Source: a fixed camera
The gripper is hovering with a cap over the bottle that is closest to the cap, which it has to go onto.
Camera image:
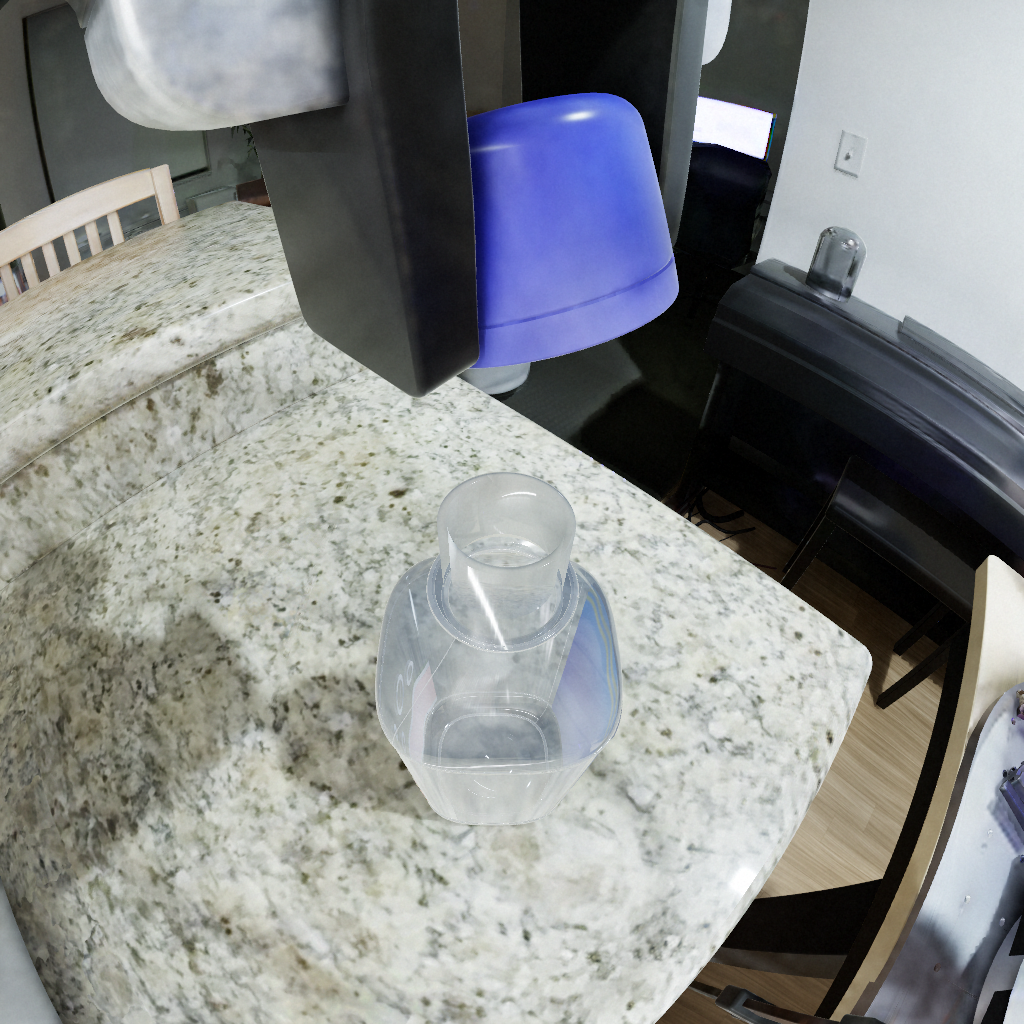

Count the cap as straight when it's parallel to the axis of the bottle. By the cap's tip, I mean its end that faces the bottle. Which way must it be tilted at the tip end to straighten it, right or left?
left

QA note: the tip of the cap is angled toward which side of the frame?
Right

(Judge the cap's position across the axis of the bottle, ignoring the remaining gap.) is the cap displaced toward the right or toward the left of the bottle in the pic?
toward the right

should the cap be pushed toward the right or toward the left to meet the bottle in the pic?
toward the left

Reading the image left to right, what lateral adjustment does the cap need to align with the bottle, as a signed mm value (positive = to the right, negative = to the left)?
-3.3 mm

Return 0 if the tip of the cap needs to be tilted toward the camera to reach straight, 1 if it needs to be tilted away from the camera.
1

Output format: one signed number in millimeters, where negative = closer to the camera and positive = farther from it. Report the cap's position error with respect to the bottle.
-6.3
